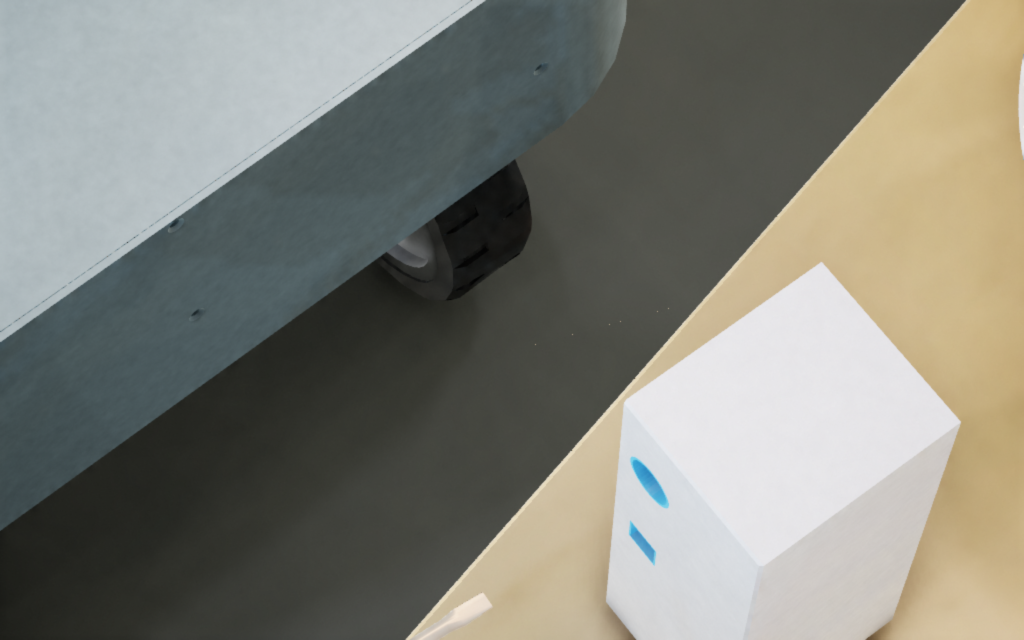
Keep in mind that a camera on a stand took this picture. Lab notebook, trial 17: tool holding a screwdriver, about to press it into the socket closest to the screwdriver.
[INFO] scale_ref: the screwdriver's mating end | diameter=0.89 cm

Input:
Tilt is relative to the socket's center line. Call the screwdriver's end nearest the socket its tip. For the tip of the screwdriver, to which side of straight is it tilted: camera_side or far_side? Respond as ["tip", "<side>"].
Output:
["tip", "far_side"]
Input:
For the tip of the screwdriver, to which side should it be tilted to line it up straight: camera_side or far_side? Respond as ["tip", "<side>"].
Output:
["tip", "camera_side"]
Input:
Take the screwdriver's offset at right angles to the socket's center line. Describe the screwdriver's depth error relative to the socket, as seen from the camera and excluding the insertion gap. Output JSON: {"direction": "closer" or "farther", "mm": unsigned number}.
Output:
{"direction": "farther", "mm": 8.5}
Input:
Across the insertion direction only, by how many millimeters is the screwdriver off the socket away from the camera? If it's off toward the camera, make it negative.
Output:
+8.5 mm
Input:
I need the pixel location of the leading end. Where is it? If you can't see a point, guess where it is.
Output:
[487, 599]
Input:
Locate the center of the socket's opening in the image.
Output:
[649, 482]
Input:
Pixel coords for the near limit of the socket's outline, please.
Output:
[655, 478]
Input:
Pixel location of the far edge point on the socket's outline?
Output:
[643, 486]
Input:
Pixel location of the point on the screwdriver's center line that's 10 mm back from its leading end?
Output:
[441, 629]
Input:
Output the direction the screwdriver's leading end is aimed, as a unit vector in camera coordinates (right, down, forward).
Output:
[0.80, -0.48, 0.35]
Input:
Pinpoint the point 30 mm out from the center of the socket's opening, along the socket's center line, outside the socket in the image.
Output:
[513, 579]
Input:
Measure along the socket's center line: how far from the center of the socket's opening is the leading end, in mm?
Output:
34.1 mm
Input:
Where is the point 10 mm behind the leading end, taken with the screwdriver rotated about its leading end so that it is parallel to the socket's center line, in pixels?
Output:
[441, 632]
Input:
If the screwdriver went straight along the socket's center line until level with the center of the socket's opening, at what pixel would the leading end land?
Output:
[640, 490]
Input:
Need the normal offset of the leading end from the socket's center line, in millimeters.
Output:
8.5
